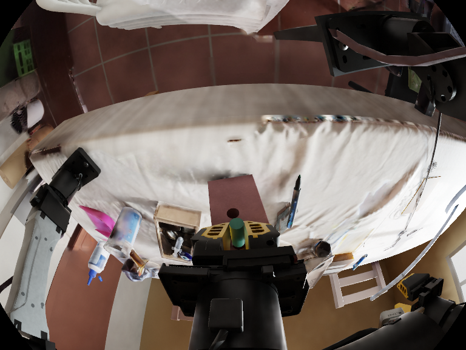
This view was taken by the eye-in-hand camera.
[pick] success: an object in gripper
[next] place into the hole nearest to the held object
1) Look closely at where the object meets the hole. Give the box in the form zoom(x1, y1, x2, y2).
zoom(190, 170, 290, 270)
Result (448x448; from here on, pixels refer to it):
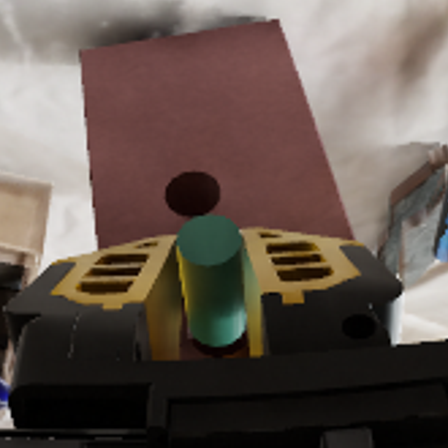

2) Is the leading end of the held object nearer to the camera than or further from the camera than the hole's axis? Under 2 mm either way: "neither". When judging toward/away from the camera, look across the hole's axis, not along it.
neither

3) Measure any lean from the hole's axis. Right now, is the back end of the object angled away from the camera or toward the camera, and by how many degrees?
Away from the camera, 4 degrees

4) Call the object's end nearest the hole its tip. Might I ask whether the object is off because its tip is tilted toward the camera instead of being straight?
Yes
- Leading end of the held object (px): (217, 322)
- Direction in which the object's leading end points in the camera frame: [0.07, 0.79, 0.61]
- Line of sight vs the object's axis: 32 degrees
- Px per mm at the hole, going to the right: 3.7
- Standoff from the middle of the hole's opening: 4 mm
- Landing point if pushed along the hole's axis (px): (218, 329)
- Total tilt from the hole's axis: 4 degrees
